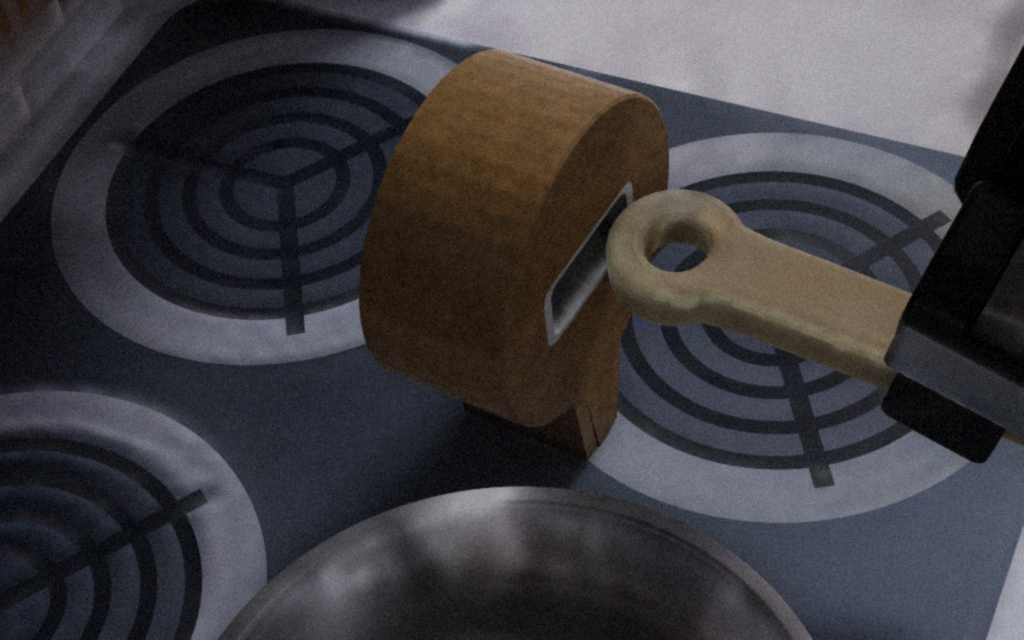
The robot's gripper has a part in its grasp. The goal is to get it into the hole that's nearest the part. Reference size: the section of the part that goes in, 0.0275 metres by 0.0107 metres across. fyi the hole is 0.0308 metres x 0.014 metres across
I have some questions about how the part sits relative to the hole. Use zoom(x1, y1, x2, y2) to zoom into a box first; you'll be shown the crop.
zoom(440, 0, 990, 550)
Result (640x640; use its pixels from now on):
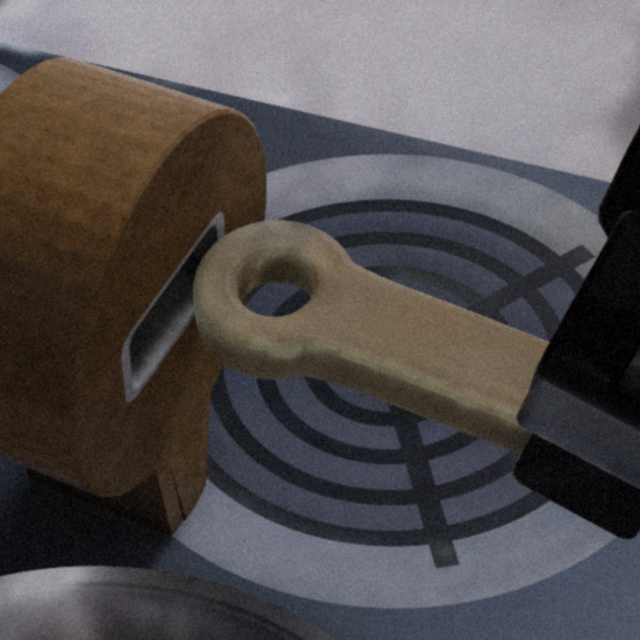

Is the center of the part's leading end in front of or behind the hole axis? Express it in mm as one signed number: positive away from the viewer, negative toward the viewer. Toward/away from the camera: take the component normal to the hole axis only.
4.7

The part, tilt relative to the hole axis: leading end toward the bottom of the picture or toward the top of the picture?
up

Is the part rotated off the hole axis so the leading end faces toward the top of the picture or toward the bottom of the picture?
up

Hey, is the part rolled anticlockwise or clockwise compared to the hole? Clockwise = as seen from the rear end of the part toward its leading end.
anticlockwise

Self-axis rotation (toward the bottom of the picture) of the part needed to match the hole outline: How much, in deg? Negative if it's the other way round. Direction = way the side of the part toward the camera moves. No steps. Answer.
-7

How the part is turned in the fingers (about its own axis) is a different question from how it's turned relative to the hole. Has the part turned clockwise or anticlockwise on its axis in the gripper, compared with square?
anticlockwise

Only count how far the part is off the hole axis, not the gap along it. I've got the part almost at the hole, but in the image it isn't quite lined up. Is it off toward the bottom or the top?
top

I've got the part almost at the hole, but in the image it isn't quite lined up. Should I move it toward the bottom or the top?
bottom

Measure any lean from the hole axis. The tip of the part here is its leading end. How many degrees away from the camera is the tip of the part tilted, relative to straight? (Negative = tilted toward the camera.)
-3°
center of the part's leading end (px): [203, 270]
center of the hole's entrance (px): [175, 306]
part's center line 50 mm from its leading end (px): [474, 379]
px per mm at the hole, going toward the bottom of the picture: 5.9
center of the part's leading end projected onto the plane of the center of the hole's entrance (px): [199, 268]
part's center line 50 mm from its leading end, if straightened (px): [476, 365]
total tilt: 4°
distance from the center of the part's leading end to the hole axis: 8.8 mm
